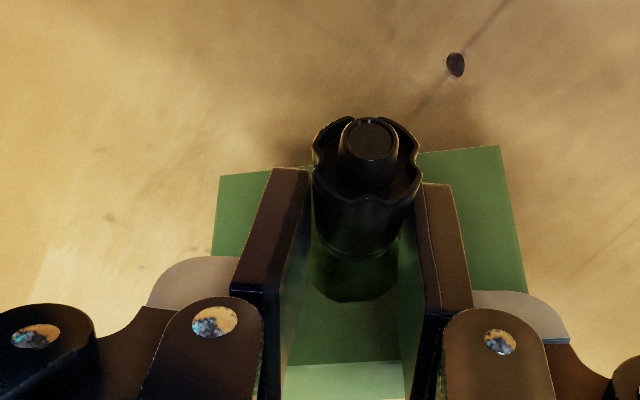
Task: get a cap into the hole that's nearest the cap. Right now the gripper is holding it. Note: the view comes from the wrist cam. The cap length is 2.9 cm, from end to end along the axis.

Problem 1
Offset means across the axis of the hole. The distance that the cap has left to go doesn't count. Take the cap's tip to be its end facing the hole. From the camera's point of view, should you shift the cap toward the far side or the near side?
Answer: The far side

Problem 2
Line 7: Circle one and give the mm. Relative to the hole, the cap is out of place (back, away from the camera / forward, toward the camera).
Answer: Forward, toward the camera, 0.7 mm

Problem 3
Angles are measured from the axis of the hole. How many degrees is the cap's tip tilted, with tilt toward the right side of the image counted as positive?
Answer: -12°

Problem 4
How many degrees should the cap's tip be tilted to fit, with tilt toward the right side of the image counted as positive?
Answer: 12°

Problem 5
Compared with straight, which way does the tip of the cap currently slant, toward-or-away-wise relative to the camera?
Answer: Away from the camera

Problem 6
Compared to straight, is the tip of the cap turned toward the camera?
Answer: No

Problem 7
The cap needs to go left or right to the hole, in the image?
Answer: Left

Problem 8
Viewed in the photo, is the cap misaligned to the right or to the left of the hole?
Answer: Right

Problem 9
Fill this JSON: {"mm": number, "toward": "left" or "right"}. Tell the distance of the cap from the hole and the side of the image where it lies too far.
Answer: {"mm": 2.0, "toward": "right"}
